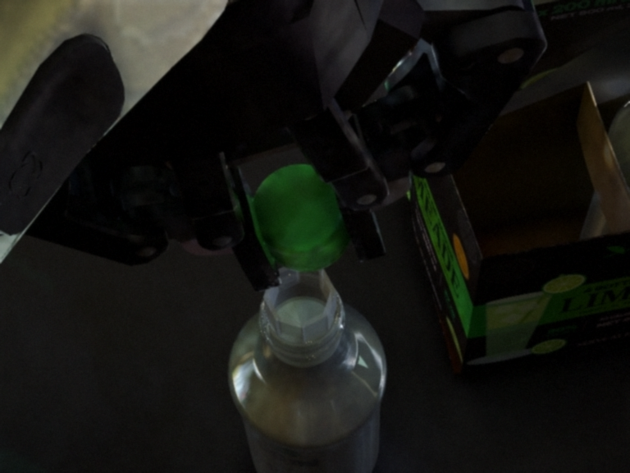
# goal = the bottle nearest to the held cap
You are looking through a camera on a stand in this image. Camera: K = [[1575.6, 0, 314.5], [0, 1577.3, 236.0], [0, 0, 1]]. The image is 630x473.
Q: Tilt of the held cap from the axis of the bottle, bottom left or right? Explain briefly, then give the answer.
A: Bottom at (307, 229)
10 mm back along its center line: (301, 216)
If it were straight, that would be at (306, 215)
The difference has a component of 4.8 px left
At about 3.71 px/mm, that's 4.8 / 3.71 = 1.3 mm
Its back end leans asin(1.3 / 10) = 7° that way, so its bottom points right
Final answer: right
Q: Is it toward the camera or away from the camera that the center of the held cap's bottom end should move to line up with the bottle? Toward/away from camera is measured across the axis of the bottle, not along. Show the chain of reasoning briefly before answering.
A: Bottom at (307, 229), bottle at (299, 293)
Gap along the axis ≈ 13.3 mm
Pushed straight on, it lands at (309, 248)
Its miss has a component of 44.4 px away from the camera
Scale that way ≈ 3.3 px/mm
Offset = 44.4 / 3.3 = 13.5 mm
Final answer: toward
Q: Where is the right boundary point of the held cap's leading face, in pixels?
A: (352, 223)
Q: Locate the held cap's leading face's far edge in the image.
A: (303, 188)
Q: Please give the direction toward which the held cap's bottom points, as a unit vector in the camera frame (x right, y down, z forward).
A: [0.16, 0.35, 0.92]
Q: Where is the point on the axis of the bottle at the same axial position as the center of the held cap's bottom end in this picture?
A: (297, 276)
